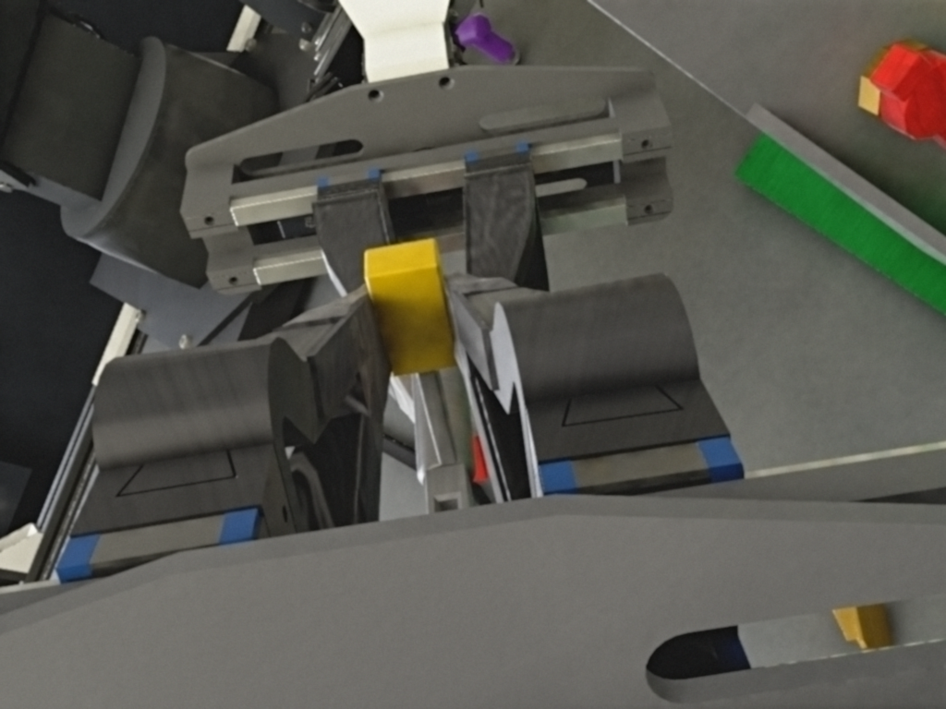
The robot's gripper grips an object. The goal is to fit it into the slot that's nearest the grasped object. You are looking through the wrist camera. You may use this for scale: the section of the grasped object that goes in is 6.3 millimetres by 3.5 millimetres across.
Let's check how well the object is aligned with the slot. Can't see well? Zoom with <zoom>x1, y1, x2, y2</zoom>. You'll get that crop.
<zoom>330, 290, 660, 620</zoom>
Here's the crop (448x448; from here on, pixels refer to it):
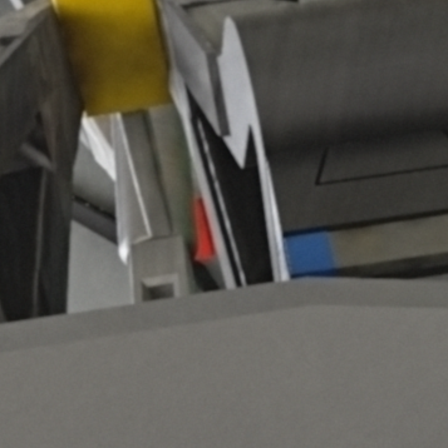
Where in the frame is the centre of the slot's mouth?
[161, 305]
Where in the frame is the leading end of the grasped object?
[161, 227]
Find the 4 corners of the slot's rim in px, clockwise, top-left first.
[144, 281], [174, 276], [179, 329], [148, 334]
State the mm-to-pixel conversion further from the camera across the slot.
5.2
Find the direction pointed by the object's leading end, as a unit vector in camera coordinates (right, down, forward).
[0.15, 0.75, 0.65]
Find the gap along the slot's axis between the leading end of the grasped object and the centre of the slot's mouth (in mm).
19.4
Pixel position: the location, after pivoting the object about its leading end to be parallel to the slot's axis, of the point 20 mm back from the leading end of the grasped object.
[136, 130]
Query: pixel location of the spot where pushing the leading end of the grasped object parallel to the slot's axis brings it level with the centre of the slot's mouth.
[183, 311]
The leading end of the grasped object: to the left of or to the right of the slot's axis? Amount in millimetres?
2.8 mm right
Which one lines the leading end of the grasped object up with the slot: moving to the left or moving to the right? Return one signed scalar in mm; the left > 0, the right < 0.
2.8
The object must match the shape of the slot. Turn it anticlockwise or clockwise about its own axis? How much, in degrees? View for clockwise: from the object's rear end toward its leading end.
0°
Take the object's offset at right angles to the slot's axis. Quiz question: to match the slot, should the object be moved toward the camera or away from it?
Away from it
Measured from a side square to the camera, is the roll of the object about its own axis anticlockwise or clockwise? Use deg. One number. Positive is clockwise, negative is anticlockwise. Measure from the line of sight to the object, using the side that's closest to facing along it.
6
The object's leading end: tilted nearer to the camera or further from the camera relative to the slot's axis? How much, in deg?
3° nearer
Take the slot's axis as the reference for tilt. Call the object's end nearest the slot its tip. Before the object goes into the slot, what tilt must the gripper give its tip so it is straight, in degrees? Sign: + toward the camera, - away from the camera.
-3°
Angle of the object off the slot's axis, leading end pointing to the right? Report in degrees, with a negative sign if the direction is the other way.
-1
